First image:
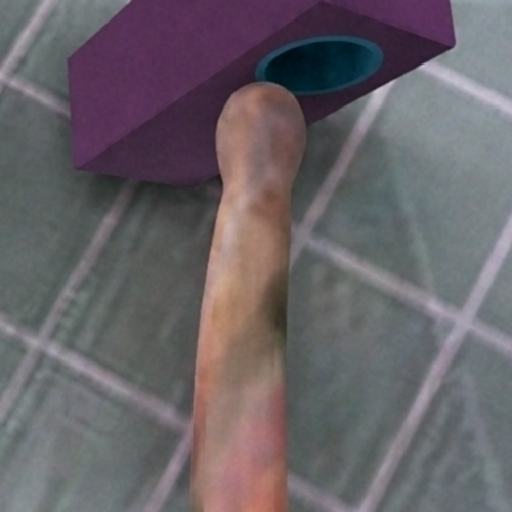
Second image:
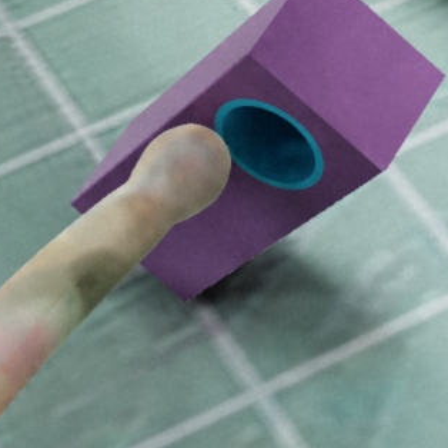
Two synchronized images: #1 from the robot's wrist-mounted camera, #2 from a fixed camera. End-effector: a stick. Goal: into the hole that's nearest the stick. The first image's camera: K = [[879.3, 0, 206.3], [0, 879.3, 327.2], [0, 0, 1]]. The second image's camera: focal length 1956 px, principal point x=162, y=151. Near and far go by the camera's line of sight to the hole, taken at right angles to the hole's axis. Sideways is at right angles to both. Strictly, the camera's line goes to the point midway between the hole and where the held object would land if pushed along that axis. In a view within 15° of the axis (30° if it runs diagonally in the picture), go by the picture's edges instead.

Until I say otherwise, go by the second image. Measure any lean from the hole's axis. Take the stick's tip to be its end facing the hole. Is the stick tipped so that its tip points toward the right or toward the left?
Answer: Its tip points toward the right.

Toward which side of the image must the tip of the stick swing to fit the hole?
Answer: Left

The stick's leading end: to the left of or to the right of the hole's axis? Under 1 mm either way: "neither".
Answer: Left

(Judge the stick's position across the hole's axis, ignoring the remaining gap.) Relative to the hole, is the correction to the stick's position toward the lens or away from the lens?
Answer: Toward the lens

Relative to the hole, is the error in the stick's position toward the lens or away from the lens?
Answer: Away from the lens
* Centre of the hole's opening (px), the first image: x=318, y=67
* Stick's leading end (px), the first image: x=262, y=86
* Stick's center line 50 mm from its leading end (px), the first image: x=256, y=399
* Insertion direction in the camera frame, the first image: [-0.09, -0.98, 0.17]
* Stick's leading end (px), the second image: x=214, y=139
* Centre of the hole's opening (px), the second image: x=268, y=144
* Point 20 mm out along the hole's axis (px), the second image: x=210, y=228
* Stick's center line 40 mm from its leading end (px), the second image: x=66, y=296
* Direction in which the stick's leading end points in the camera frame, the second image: [0.59, -0.61, 0.52]
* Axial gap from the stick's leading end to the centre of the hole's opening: 2.1 mm
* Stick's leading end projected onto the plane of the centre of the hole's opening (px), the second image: x=220, y=130
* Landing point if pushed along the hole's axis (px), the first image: x=261, y=73
